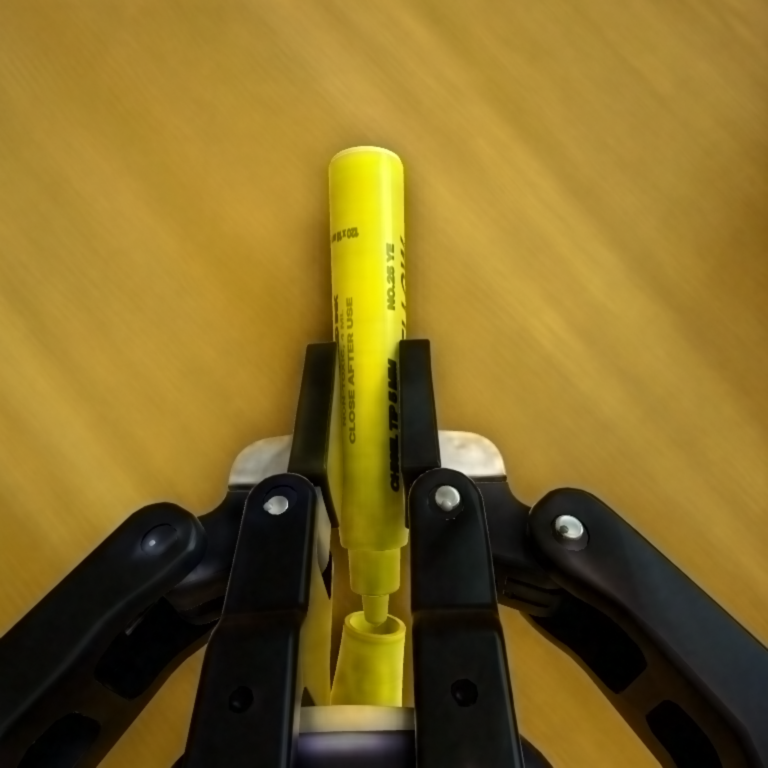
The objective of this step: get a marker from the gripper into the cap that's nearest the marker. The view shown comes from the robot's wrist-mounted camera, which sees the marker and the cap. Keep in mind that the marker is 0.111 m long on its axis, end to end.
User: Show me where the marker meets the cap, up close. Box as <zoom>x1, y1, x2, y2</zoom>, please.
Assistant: <zoom>260, 528, 500, 768</zoom>
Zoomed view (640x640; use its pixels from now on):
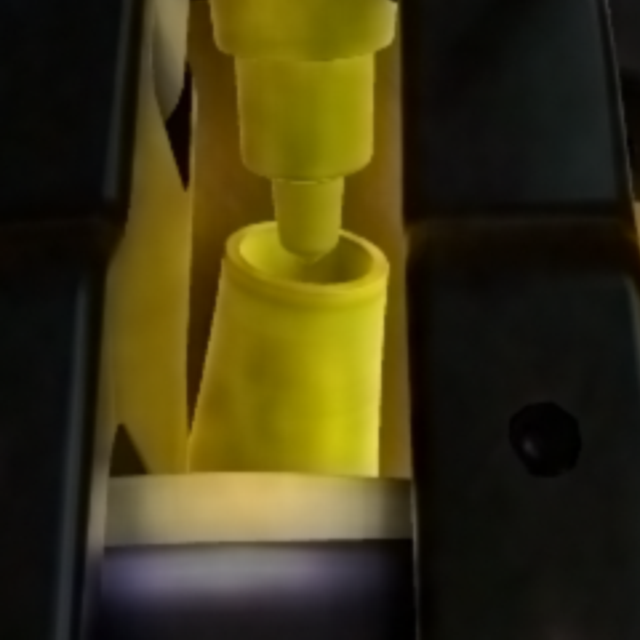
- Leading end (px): (309,265)
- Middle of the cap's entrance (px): (306,254)
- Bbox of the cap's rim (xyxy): [239, 226, 373, 284]
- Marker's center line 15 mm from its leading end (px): (305,88)
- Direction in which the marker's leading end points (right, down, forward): [0.02, 1.00, -0.07]
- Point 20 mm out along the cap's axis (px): (332,36)
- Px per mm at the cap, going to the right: 10.8
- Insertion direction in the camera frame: [-0.12, 0.99, -0.04]
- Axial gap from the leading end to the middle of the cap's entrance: 2.5 mm
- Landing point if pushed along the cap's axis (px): (305,294)

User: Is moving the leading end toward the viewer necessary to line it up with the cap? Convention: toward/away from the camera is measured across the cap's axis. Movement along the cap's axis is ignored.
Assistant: No

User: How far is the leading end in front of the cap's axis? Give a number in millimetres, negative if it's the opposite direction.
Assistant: 8.5

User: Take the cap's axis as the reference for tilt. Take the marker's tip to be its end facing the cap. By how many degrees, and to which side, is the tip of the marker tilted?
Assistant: 8° to the right

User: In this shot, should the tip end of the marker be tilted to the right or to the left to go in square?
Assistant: It should be tilted to the left.

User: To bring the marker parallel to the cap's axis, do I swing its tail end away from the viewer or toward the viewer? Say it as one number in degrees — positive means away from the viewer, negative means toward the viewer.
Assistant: -1

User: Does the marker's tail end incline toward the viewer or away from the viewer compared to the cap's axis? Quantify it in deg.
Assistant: Away, 1°
